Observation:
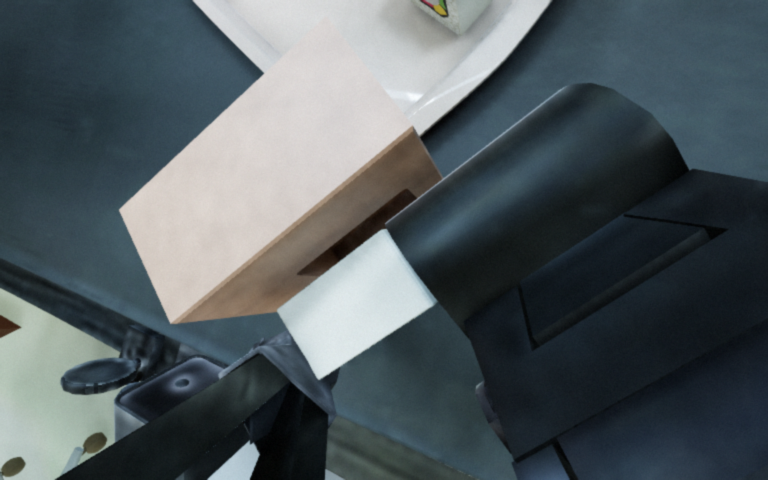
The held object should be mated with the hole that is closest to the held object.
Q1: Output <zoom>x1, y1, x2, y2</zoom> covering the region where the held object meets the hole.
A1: <zoom>150, 100, 500, 450</zoom>
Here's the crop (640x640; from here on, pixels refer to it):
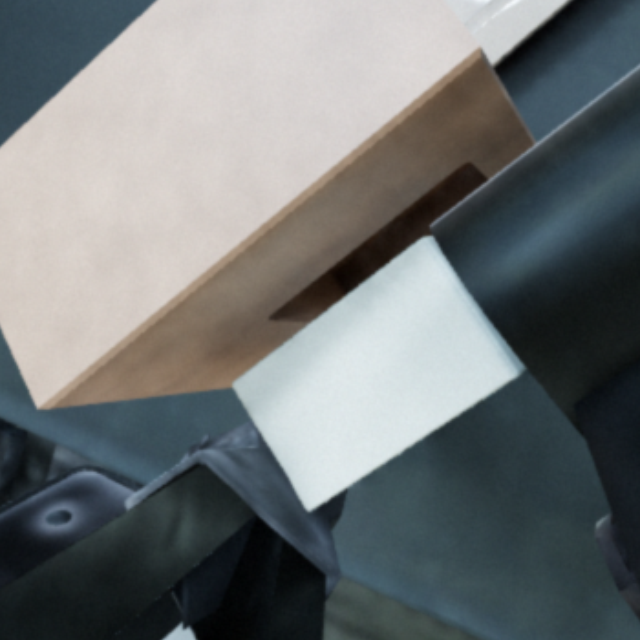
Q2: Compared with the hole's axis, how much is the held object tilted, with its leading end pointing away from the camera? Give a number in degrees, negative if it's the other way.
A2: -7
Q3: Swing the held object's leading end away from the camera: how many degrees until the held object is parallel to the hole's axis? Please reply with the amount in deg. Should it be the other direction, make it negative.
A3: 7
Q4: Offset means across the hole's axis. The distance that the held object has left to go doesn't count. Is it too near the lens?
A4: Yes
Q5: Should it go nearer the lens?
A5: No
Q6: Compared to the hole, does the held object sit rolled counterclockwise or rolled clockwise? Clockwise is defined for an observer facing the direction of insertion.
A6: Counterclockwise
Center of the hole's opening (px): (407, 257)
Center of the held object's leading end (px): (374, 299)
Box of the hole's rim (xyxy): [264, 159, 519, 325]
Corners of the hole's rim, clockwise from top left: (264, 320), (468, 159), (519, 209), (366, 325)
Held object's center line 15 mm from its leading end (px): (425, 377)
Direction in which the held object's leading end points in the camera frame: [-0.55, -0.82, 0.16]
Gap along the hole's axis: 4 mm
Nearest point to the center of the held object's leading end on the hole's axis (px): (420, 277)
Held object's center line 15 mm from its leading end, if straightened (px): (424, 377)
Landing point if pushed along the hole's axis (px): (361, 278)
